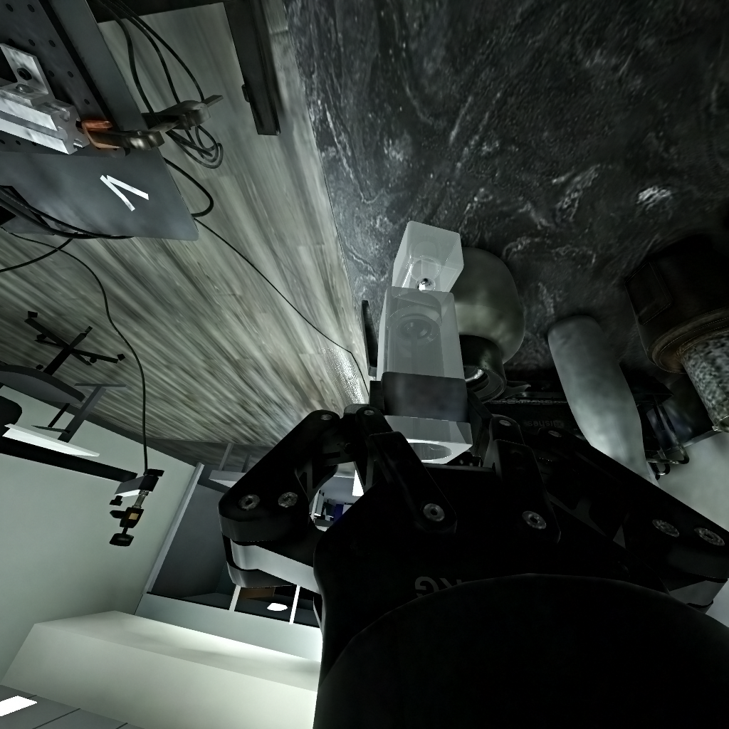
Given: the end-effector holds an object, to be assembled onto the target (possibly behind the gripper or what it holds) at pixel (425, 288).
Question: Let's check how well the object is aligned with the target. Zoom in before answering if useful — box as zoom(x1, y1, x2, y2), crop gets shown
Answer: zoom(350, 250, 470, 370)
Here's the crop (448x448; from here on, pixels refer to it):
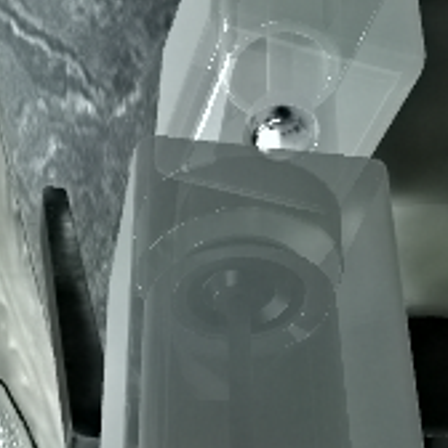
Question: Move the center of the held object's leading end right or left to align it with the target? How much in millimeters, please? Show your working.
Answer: Leading end at (236, 230), target at (281, 143)
Gap along the axis ≈ 28.2 mm
Pushed straight on, it lands at (238, 137)
Its miss has a component of 42.5 px left
Scale that way ≈ 4.7 px/mm
Offset = 42.5 / 4.7 = 9.0 mm
=> 9.0 mm right
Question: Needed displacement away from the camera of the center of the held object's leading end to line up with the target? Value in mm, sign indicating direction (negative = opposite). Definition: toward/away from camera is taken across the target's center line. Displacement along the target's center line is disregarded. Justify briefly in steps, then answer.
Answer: Leading end at (236, 230), target at (281, 143)
Gap along the axis ≈ 28.2 mm
Pushed straight on, it lands at (238, 137)
Its miss has a component of 8.2 px closer to the camera
Scale that way ≈ 3.62 px/mm
Offset = 8.2 / 3.62 = 2.3 mm
=> 2.3
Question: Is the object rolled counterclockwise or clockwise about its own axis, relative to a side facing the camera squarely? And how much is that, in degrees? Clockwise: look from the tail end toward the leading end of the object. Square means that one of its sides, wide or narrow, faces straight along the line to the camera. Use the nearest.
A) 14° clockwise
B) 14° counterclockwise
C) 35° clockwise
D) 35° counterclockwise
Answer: A
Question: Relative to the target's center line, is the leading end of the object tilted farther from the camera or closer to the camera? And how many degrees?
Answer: 3° closer
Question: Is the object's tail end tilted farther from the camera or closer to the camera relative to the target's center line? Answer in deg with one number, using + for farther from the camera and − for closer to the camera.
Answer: 3
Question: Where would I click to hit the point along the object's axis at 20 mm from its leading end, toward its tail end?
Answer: (238, 308)
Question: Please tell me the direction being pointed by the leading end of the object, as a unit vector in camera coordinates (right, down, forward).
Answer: [0.07, -0.85, 0.52]
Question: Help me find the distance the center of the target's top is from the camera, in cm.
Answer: 24.1 cm
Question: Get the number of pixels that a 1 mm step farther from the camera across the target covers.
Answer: 3.6
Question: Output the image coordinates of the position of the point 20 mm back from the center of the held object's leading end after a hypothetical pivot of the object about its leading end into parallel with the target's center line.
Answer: (234, 304)
